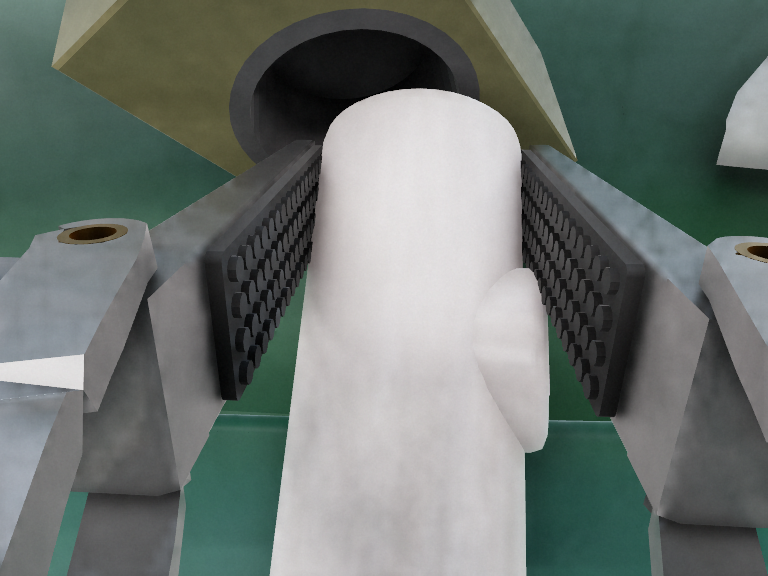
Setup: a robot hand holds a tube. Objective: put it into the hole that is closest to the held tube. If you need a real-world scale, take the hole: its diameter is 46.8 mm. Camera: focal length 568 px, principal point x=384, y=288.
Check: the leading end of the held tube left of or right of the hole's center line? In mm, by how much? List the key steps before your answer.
Leading end at x=421, y=146, hole at x=356, y=119
Gap along the axis ≈ 4.4 mm
Pushed straight in, it lands at x=418, y=131
Its miss has a component of 59.2 px right
Scale that way ≈ 4.34 px/mm
Offset = 59.2 / 4.34 = 13.6 mm
Answer: Right, 13.6 mm
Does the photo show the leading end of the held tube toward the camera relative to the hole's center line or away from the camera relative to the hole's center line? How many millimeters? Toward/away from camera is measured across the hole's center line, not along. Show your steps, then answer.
Leading end at x=421, y=146, hole at x=356, y=119
Gap along the axis ≈ 4.4 mm
Pushed straight in, it lands at x=418, y=131
Its miss has a component of 22.7 px away from the camera
Scale that way ≈ 3.06 px/mm
Offset = 22.7 / 3.06 = 7.4 mm
Answer: Away, 7.4 mm
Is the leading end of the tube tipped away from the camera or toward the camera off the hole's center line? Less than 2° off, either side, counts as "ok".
Toward
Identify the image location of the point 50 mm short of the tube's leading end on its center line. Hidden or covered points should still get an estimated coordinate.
x=409, y=357
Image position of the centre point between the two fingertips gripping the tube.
x=419, y=190
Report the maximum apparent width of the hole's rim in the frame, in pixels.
210 px
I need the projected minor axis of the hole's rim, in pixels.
154 px
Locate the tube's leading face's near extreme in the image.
x=414, y=83
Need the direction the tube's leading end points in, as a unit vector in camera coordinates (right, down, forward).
[0.07, -0.94, 0.33]
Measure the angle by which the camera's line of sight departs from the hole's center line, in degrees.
46°
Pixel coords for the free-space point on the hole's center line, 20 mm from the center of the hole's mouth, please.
x=365, y=190
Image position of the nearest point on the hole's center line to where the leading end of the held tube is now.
x=358, y=134
